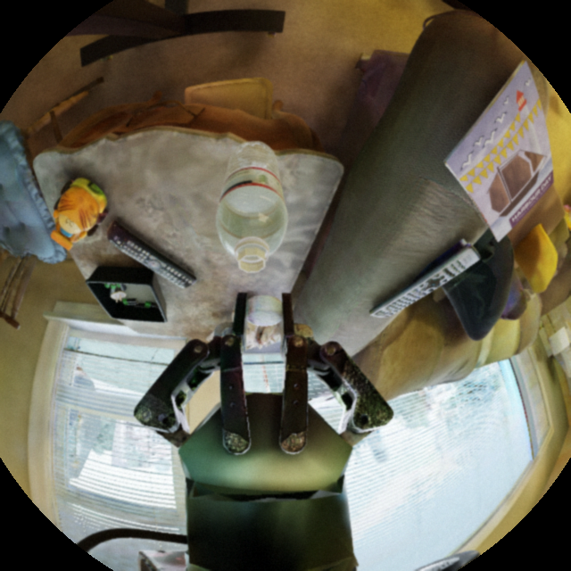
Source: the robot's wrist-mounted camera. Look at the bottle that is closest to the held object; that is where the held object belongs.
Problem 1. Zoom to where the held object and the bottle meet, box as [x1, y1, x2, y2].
[220, 240, 330, 350]
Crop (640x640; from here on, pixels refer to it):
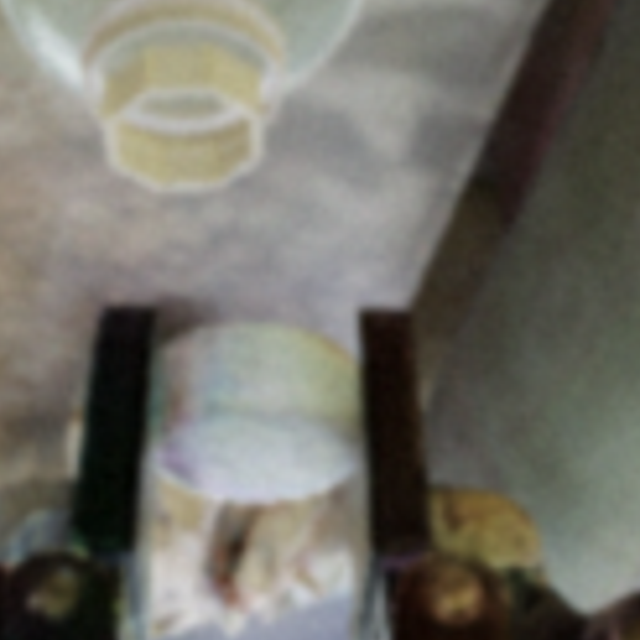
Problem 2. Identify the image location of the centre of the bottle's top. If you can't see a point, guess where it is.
(183, 141)
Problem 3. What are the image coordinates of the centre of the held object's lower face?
(253, 379)
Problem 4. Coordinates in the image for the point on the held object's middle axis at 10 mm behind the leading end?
(252, 453)
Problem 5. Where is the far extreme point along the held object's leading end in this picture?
(253, 430)
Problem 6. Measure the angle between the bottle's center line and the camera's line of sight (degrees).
49
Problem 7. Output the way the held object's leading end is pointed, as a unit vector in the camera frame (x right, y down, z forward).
[-0.04, -0.83, 0.56]
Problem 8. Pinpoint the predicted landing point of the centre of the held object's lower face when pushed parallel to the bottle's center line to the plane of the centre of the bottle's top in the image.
(243, 190)
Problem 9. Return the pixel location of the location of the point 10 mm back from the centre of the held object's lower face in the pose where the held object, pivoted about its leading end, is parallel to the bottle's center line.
(257, 452)
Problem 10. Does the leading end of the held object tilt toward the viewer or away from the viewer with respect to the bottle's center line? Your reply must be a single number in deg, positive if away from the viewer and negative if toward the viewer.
-1
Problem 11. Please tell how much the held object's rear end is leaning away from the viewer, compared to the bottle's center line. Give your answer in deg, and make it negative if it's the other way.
+1
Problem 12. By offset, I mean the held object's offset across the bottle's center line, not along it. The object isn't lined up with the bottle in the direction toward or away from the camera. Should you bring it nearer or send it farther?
Nearer
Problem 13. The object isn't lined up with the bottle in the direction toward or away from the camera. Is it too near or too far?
Too far
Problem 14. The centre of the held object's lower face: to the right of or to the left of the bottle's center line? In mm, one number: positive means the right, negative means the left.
+7.6
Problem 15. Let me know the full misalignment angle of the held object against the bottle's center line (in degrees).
4
